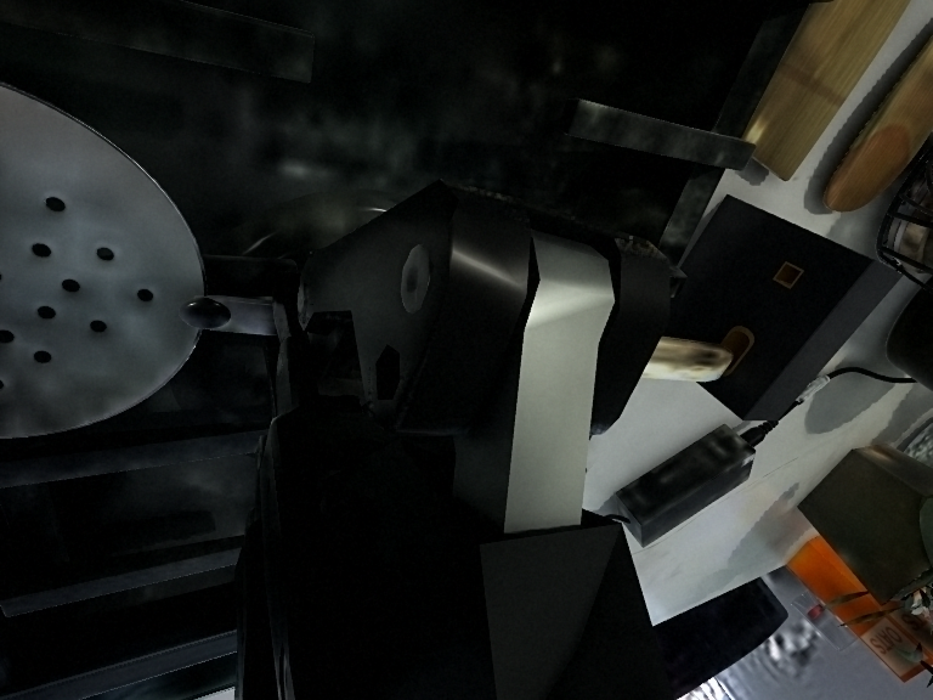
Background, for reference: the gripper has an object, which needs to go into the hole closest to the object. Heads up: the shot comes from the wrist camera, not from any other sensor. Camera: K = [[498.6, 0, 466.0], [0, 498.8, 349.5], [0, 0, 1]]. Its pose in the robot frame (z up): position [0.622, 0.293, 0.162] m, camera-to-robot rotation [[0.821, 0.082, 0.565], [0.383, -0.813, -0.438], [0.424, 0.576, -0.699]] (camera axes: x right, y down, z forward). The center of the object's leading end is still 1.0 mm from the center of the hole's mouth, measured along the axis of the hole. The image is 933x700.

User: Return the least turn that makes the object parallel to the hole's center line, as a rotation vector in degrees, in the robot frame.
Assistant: [0, 3, -2]

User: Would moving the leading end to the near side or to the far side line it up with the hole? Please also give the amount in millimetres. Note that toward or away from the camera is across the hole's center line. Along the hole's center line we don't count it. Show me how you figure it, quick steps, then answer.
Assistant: Leading end at [722, 364], hole at [730, 351]
Gap along the axis ≈ 1.0 mm
Pushed straight in, it lands at [723, 364]
Its miss has a component of 5.1 px to the far side
Scale that way ≈ 2.07 px/mm
Offset = 5.1 / 2.07 = 2.5 mm
So: 2.5 mm to the near side

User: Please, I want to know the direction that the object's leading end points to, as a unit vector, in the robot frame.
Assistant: [1.00, 0.04, 0.06]

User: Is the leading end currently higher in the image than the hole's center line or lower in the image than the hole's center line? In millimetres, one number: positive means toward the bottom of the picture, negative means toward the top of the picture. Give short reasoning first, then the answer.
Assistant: Leading end at [722, 364], hole at [730, 351]
Gap along the axis ≈ 1.0 mm
Pushed straight in, it lands at [723, 364]
Its miss has a component of 14.1 px toward the bottom of the picture
Scale that way ≈ 2.09 px/mm
Offset = 14.1 / 2.09 = 6.7 mm
So: 6.7

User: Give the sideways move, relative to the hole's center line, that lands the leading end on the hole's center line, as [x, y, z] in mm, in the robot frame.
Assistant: [0.0, 7.1, -1.0]

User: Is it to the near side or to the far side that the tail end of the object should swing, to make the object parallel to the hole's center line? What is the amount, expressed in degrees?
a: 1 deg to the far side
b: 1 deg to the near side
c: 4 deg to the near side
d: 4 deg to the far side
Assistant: c

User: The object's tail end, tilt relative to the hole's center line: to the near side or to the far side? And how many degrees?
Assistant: 4 deg to the far side
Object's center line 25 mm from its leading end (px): [689, 360]
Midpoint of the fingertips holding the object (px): [309, 313]
